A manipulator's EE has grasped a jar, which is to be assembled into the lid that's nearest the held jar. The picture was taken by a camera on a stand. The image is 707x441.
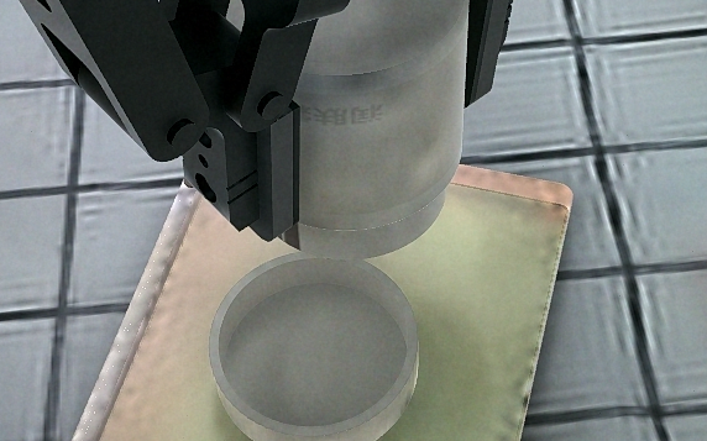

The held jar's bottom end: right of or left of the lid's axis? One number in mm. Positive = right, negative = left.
12
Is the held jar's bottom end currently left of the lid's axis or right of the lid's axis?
right
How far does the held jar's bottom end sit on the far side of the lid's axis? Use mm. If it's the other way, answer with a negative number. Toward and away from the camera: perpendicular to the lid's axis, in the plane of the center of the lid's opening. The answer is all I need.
23
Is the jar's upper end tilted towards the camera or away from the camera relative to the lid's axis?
away
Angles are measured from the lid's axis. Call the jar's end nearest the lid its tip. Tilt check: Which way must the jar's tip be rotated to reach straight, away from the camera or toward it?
The tip must be rotated 7° away from the camera.
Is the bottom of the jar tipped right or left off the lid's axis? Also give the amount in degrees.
left, 1°
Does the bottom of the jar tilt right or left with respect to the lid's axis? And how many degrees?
left, 1°
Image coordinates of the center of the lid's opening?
(312, 338)
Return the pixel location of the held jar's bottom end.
(349, 185)
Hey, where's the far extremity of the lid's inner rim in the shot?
(305, 258)
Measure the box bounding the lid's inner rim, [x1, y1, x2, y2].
[218, 259, 407, 425]
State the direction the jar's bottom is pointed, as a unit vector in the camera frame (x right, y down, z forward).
[0.05, 0.67, 0.74]
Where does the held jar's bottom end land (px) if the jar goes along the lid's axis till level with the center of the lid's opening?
(354, 248)
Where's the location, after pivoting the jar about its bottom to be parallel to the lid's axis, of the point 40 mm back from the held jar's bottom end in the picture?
(340, 63)
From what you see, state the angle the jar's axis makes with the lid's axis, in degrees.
7°
